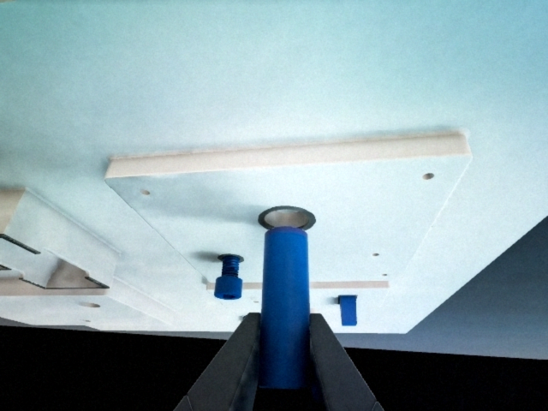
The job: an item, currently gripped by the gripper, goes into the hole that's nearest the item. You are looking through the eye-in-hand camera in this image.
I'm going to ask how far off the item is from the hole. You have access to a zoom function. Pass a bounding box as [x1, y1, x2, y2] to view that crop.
[100, 111, 400, 411]
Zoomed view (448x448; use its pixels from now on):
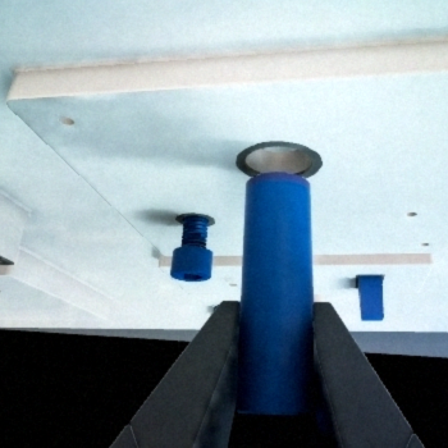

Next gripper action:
It's lined up and straight, so guide it straight in.

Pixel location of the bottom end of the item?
(278, 184)

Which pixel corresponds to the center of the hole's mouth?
(278, 163)

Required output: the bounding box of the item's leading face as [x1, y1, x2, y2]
[245, 170, 310, 196]

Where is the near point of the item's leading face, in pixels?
(278, 170)

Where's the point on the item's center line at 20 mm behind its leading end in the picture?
(277, 265)

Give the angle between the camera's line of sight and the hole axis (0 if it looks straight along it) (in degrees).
62

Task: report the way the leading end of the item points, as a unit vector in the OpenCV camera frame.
[0.03, -0.88, 0.48]

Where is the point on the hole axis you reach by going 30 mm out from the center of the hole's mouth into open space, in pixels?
(276, 282)

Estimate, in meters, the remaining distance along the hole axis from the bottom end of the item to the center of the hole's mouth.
0.0060 m

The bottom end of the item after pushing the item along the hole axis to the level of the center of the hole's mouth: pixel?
(278, 162)

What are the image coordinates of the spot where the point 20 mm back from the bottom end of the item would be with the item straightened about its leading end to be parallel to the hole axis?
(276, 264)

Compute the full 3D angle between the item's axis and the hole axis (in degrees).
2
